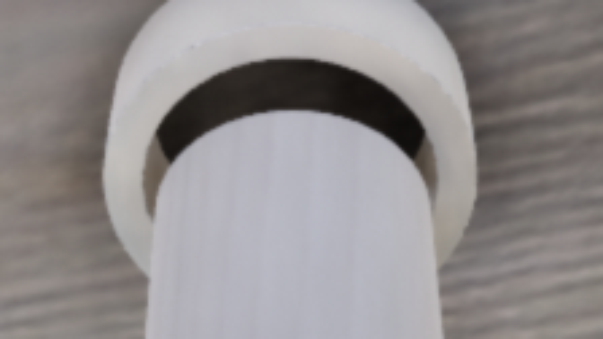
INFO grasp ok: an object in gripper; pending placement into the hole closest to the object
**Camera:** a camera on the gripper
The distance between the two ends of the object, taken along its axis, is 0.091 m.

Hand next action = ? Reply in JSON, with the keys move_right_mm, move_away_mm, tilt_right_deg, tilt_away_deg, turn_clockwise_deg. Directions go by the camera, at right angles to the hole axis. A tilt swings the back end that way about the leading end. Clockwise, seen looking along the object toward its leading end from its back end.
{"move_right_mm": -0.3, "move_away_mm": -2.2, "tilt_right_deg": 0, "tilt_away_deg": -7, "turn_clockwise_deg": 0}
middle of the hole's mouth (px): (289, 183)
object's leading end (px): (292, 215)
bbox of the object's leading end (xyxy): [155, 110, 429, 312]
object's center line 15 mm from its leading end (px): (293, 316)
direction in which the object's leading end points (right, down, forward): [0.00, -0.54, 0.84]
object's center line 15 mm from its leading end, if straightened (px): (292, 302)
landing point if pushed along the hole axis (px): (292, 200)
